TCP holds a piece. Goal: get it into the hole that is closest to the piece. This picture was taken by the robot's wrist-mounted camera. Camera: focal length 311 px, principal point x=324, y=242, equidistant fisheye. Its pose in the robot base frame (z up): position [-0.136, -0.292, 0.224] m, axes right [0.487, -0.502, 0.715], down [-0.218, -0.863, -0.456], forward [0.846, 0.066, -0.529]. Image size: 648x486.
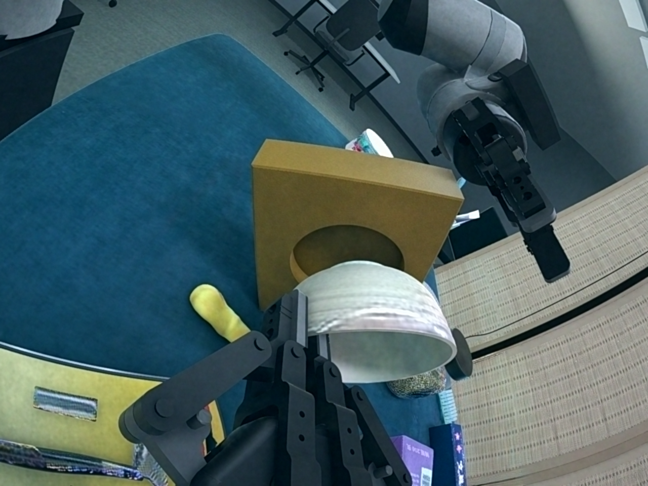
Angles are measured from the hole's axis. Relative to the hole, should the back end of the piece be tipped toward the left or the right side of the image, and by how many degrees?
Toward the left side, 3 degrees
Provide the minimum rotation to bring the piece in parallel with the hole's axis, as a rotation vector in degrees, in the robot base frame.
[-2, 3, -9]
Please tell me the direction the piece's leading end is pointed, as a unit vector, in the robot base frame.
[0.71, 0.70, 0.06]
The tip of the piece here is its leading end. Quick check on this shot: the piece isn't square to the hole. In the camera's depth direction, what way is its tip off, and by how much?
Toward the camera, 9°
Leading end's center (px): x=357, y=280
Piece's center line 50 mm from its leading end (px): x=359, y=348
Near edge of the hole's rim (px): x=347, y=224
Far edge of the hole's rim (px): x=345, y=302
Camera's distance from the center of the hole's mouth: 22.9 cm
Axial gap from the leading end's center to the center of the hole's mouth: 1.22 cm
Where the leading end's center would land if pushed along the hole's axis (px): x=358, y=268
